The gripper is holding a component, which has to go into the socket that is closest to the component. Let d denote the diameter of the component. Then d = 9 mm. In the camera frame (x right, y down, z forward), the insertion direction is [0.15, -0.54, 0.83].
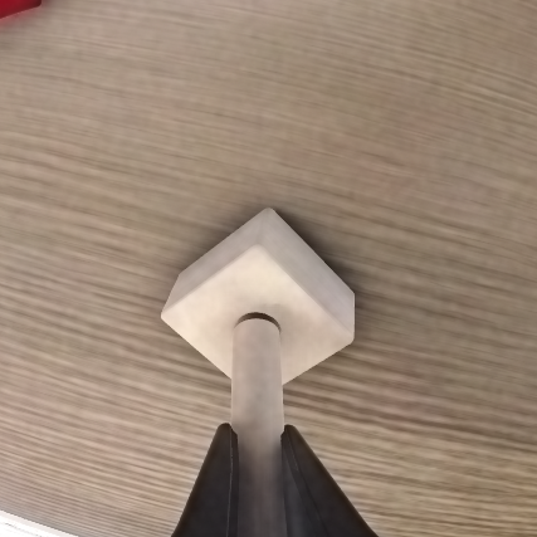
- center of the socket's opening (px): [257, 332]
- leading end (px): [256, 333]
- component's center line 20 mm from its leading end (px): [257, 421]
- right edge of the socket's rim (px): [280, 337]
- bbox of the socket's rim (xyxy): [235, 313, 280, 350]
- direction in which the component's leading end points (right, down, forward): [-0.01, -0.68, 0.73]
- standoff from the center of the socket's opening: 6 mm
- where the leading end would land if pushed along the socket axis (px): [260, 315]
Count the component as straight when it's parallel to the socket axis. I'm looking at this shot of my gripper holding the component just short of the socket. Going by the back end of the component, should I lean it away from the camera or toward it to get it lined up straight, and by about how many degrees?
Toward the camera, 8°
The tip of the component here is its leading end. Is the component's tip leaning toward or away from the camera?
It's leaning toward the camera.
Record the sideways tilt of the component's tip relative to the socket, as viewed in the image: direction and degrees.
Left, 11°
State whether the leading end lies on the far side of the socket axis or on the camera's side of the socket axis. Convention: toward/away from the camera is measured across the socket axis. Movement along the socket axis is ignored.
camera's side
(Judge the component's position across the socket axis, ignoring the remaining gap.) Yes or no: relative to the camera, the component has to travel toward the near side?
No
